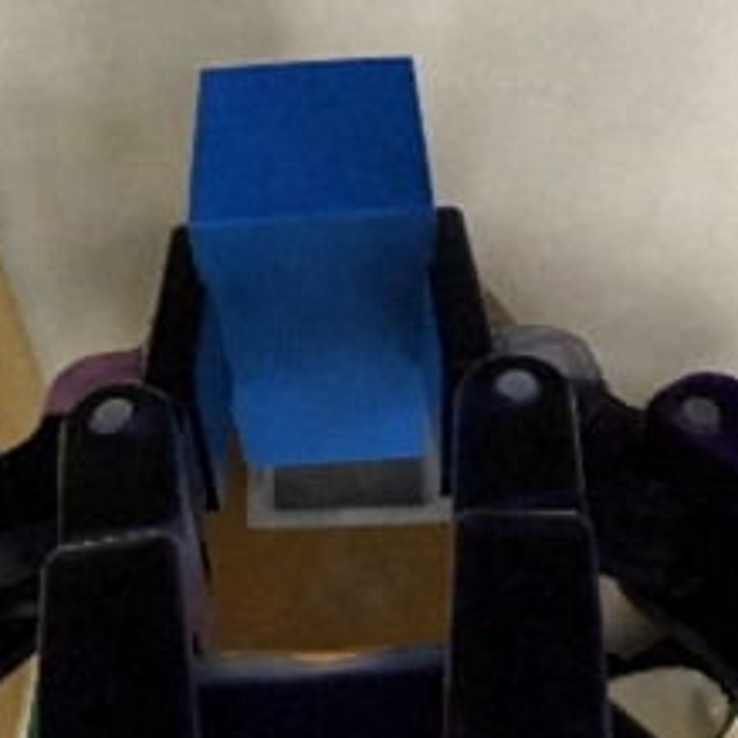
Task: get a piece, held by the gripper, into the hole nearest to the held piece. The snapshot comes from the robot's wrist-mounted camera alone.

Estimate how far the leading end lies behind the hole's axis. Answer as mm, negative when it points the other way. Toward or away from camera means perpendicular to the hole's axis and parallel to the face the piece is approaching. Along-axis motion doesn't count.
0
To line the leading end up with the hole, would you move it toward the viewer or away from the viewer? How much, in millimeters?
0 mm
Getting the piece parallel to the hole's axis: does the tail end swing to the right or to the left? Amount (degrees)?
right, 0.8 deg
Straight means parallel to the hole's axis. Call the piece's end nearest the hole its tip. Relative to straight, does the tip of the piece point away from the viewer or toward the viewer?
toward
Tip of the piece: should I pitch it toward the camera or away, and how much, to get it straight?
Away, 4.1°
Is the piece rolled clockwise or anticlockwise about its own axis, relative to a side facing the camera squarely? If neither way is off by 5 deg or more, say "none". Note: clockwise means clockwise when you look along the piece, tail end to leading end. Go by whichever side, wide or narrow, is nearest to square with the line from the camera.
none
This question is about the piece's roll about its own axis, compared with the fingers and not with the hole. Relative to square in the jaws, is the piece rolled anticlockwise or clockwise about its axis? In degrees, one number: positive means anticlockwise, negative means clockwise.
0.2
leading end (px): (330, 388)
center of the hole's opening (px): (346, 432)
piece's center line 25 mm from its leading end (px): (322, 299)
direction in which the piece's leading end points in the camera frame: [0.01, 0.53, 0.85]
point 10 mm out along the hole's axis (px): (344, 408)
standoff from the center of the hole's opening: 18 mm
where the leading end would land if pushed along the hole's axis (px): (334, 434)
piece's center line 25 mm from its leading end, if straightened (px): (325, 309)
